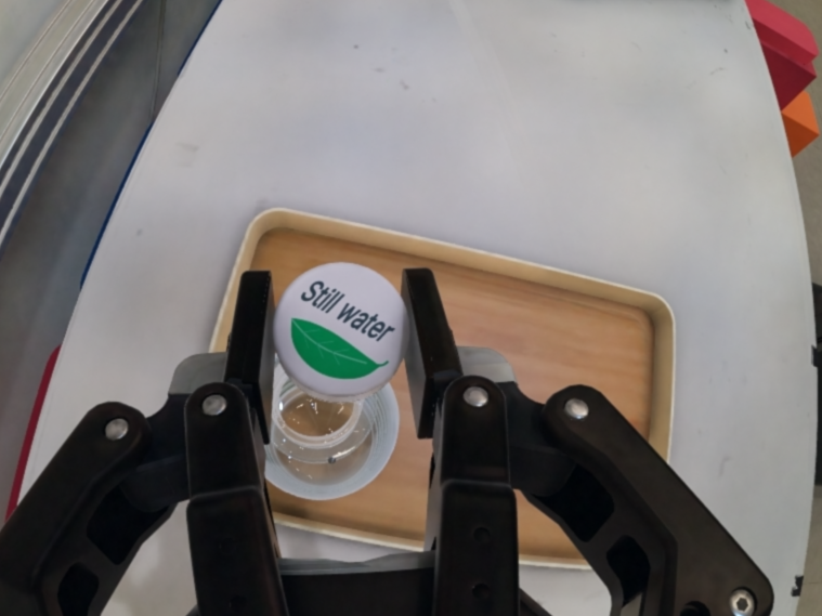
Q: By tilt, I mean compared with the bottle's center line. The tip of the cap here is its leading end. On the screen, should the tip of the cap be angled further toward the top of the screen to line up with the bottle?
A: No

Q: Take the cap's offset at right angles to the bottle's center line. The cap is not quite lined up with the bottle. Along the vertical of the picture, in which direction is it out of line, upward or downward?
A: Upward

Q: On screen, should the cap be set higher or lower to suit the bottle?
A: lower

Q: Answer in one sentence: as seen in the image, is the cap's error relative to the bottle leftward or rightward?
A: Its error is rightward.

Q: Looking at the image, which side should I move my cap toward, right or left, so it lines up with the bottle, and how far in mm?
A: Left, 6.3 mm
